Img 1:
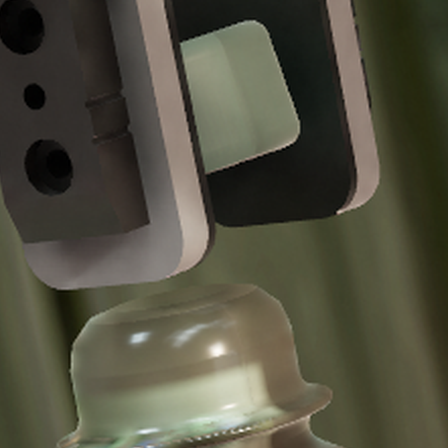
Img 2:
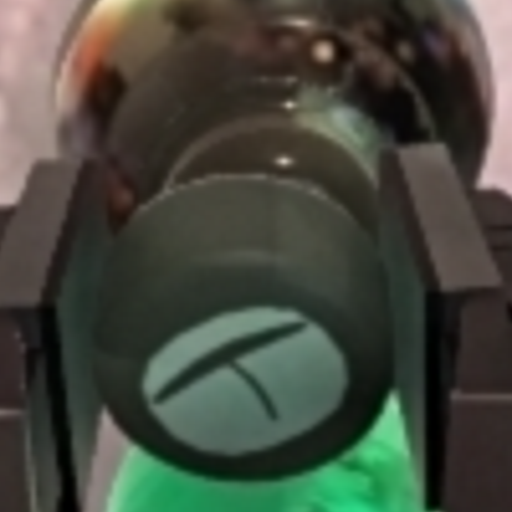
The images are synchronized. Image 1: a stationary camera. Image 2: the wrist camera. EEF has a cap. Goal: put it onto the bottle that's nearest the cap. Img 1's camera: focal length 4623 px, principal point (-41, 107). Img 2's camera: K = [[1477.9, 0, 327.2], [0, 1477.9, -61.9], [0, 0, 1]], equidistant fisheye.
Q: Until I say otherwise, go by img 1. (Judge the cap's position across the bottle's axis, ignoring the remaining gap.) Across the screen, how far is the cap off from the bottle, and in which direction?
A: 4 mm to the right

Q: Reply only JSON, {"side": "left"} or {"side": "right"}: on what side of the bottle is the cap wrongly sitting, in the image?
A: {"side": "right"}

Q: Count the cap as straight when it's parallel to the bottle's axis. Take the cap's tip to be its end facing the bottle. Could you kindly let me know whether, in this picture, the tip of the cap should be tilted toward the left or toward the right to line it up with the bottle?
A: The tip should be tilted toward the left.

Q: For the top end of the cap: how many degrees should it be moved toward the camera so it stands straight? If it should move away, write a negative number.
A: +5°
